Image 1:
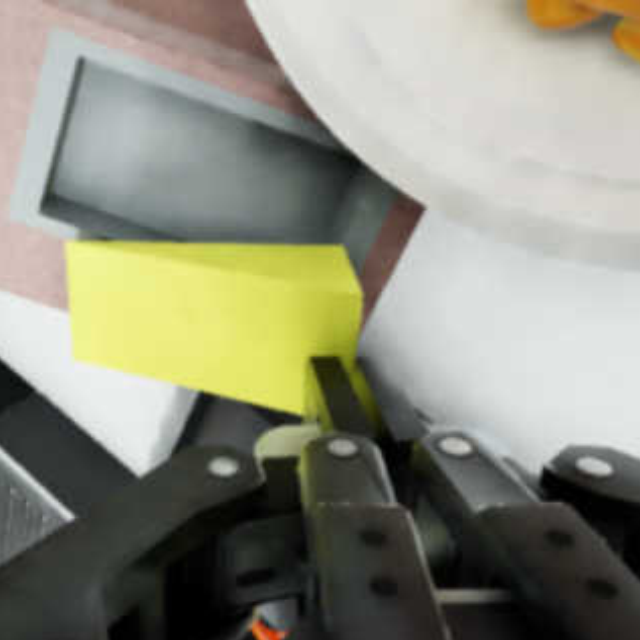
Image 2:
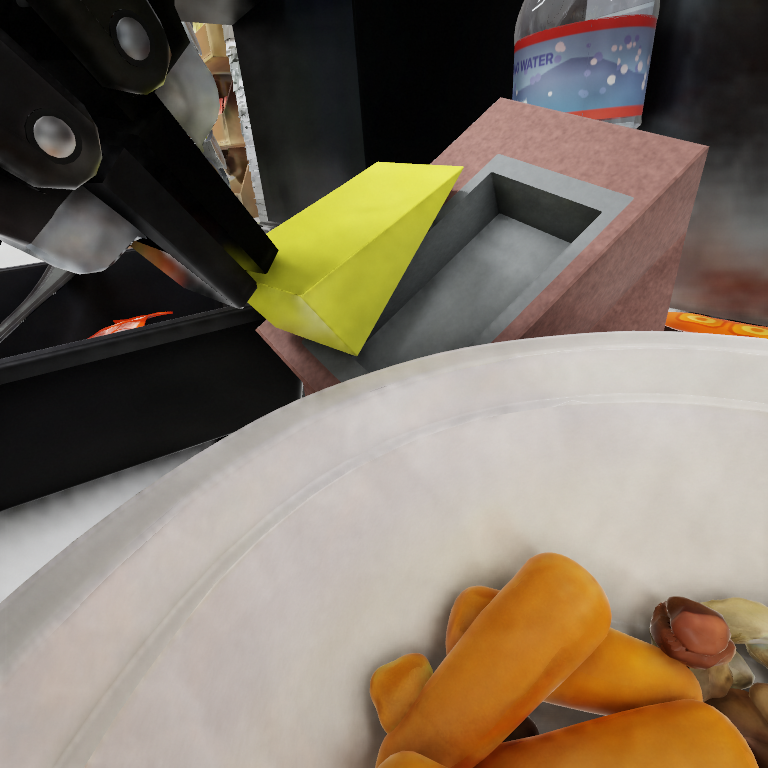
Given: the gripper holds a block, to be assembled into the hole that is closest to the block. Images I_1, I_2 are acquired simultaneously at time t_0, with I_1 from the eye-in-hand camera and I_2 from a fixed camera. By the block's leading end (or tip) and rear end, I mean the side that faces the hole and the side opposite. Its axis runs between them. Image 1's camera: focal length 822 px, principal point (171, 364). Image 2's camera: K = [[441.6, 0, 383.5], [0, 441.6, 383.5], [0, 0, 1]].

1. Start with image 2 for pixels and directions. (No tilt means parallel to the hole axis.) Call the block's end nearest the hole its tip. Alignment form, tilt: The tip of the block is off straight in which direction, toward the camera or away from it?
The tip is off straight by 2.5° away from the camera.

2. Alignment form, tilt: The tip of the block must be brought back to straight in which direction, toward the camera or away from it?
The tip must be brought back 2.5° toward the camera.

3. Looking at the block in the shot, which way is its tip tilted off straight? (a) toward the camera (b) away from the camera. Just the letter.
b

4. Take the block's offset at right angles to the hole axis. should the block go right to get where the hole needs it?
yes

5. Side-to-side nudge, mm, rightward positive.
17.3 mm

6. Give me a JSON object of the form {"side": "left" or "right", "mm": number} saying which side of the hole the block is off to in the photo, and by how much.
{"side": "left", "mm": 17.3}

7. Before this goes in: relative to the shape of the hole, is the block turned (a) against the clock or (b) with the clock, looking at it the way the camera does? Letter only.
a

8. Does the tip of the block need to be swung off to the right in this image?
No.

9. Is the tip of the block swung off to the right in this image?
Yes.

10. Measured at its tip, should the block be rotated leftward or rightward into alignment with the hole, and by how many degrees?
Leftward, 1.9°

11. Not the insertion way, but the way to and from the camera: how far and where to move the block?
17.6 mm closer to the camera

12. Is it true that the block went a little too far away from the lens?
Yes
